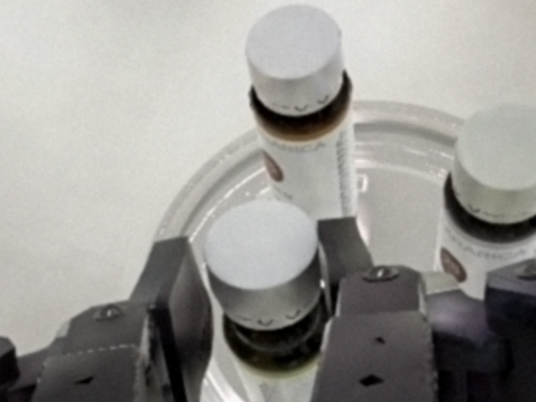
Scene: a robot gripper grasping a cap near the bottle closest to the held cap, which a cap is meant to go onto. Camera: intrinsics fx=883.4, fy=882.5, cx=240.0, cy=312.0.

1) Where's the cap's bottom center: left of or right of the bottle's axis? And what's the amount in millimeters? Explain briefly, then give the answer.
Bottom at (269, 286), bottle at (272, 299)
Gap along the axis ≈ 6.6 mm
Pushed straight on, it lands at (272, 300)
Its miss has a component of 0.4 px right
Scale that way ≈ 4.97 px/mm
Offset = 0.4 / 4.97 = 0.1 mm
=> 0.1 mm right
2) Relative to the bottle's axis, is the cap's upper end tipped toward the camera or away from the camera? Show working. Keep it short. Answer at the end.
If it were straight, the cap would be seen about 27° from end-on
It's seen about 37° from end-on
Its upper end leans 37 - 27 = 10° away from the camera, so its bottom points toward the camera
=> away
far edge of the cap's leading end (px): (257, 246)
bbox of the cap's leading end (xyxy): [216, 244, 322, 330]
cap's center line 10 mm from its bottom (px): (262, 254)
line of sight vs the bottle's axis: 26°
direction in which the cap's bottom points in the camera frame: [0.15, 0.57, 0.81]
